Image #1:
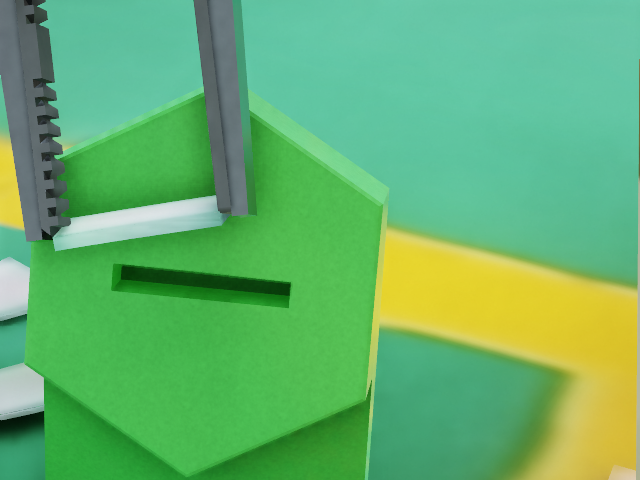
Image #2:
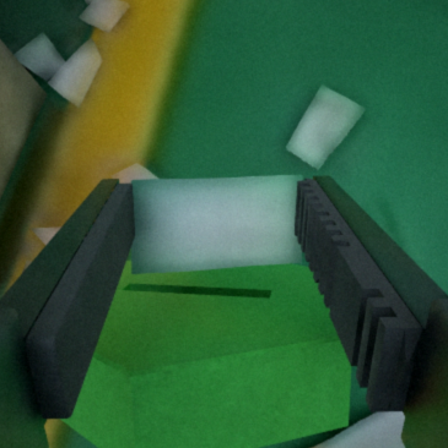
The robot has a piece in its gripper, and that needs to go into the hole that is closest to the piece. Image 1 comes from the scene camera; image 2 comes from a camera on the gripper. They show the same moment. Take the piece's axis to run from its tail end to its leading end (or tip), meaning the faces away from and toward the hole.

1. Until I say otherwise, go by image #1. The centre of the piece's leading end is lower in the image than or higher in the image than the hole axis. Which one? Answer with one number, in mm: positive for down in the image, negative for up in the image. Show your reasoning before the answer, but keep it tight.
Leading end at [153, 211], hole at [200, 285]
Gap along the axis ≈ 11.9 mm
Pushed straight in, it lands at [162, 201]
Its miss has a component of 83.7 px up in the image
Scale that way ≈ 4.29 px/mm
Offset = 83.7 / 4.29 = 19.5 mm
Answer: -19.5

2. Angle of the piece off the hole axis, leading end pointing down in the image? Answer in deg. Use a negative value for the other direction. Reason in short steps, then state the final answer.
Leading end at [153, 211]
20 mm back along its center line: [139, 230]
If it were straight, that would be at [138, 228]
The difference has a component of 2.1 px down in the image
At about 4.57 px/mm, that's 2.1 / 4.57 = 0.5 mm
Its tail end leans asin(0.5 / 20) = 1° that way, so its leading end points up in the image
Answer: -1

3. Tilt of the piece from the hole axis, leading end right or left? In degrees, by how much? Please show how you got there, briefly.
Leading end at [153, 211]
20 mm back along its center line: [139, 230]
If it were straight, that would be at [138, 228]
The difference has a component of 1.1 px right
At about 4.6 px/mm, that's 1.1 / 4.6 = 0.2 mm
Its tail end leans asin(0.2 / 20) = 1° that way, so its leading end points left
Answer: left, 1°

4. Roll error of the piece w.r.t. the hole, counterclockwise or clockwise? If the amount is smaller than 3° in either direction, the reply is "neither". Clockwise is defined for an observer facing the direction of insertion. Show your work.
Across its leading end, its midline runs from [152, 204] to [155, 217]
Matched to the hole, that would run from [154, 204] to [153, 217]
So it's rolled about 14° counterclockwise
Answer: counterclockwise

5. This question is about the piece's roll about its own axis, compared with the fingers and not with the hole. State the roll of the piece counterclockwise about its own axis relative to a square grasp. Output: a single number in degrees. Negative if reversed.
2
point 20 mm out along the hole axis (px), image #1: [187, 305]
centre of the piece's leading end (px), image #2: [217, 269]
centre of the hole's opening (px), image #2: [195, 290]
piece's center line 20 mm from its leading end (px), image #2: [214, 180]
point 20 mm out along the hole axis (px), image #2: [193, 218]
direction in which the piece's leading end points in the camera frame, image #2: [0.03, 0.98, 0.20]
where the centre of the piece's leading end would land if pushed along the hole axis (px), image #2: [218, 318]

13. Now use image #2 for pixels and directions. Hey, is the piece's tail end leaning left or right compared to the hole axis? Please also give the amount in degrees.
0°
